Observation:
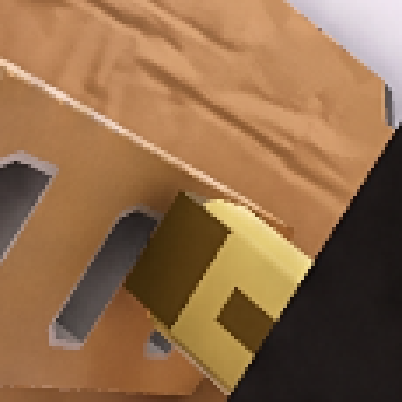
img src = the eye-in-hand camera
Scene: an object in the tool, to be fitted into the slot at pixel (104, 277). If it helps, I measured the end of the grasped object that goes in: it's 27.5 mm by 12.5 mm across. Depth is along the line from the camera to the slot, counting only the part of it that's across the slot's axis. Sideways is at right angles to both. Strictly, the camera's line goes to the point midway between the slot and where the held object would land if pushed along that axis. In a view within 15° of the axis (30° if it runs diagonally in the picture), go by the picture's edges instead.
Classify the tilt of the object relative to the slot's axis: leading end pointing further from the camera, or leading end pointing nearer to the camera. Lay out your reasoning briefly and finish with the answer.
If it were straight, the object would be seen about 63° from end-on
It's seen about 55° from end-on
Its tail end leans 63 - 55 = 8° nearer to the camera, so its leading end points further from the camera
=> Further

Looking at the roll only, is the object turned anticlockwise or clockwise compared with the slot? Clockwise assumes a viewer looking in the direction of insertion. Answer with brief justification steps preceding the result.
Across its leading end, its midline runs from [143, 289] to [199, 195]
Matched to the slot, that would run from [139, 288] to [203, 197]
So it's rolled about 7° anticlockwise
=> Anticlockwise

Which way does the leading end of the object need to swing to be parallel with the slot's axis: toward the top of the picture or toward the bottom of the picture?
Down

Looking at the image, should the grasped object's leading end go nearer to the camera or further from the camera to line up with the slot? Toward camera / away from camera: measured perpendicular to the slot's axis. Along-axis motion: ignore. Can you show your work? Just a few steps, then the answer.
Leading end at [171, 243], slot at [104, 277]
Gap along the axis ≈ 4.3 mm
Pushed straight in, it lands at [155, 231]
Its miss has a component of 14.7 px further from the camera
Scale that way ≈ 2.46 px/mm
Offset = 14.7 / 2.46 = 6.0 mm
=> Nearer

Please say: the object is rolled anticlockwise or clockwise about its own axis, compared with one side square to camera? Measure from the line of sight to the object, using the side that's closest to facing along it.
Anticlockwise

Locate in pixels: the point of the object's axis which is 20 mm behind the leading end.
[238, 301]

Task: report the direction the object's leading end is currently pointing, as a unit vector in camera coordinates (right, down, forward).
[-0.63, -0.48, 0.61]

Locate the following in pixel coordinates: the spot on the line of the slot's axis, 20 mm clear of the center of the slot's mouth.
[180, 335]
